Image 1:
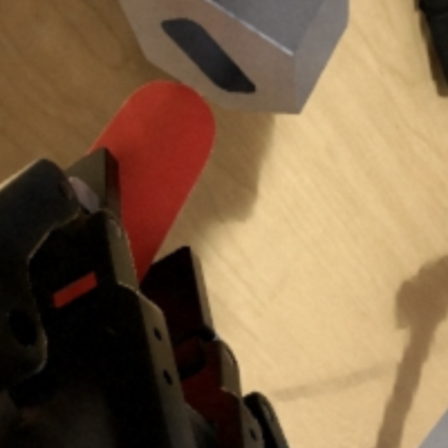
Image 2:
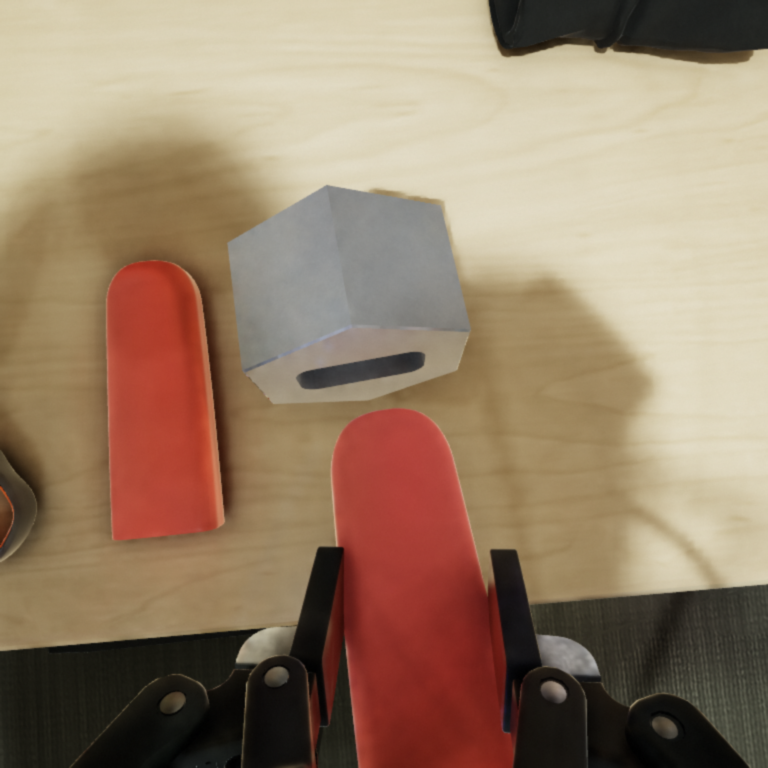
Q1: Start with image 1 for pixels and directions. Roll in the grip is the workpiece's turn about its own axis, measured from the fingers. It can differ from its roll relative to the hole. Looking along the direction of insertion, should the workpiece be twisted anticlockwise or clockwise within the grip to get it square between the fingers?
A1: anticlockwise

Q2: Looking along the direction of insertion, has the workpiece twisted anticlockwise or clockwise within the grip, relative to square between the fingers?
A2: clockwise

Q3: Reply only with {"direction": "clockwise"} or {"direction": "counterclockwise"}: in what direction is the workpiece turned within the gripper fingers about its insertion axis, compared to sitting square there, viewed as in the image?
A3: {"direction": "clockwise"}

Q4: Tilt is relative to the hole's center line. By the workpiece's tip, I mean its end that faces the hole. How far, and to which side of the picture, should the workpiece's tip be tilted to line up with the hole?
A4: 2° to the left

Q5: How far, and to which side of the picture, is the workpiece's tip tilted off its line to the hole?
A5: 2° to the right

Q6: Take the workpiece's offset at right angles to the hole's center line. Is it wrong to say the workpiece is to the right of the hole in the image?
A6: No

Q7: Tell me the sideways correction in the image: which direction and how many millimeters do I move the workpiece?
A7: Left, 1.4 mm

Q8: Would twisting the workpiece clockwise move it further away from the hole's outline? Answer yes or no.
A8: Yes

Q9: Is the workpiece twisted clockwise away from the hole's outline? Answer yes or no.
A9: Yes

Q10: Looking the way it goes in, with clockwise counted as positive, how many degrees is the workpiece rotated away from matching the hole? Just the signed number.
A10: +8

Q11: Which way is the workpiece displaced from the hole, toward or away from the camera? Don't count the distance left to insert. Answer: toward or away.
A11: away
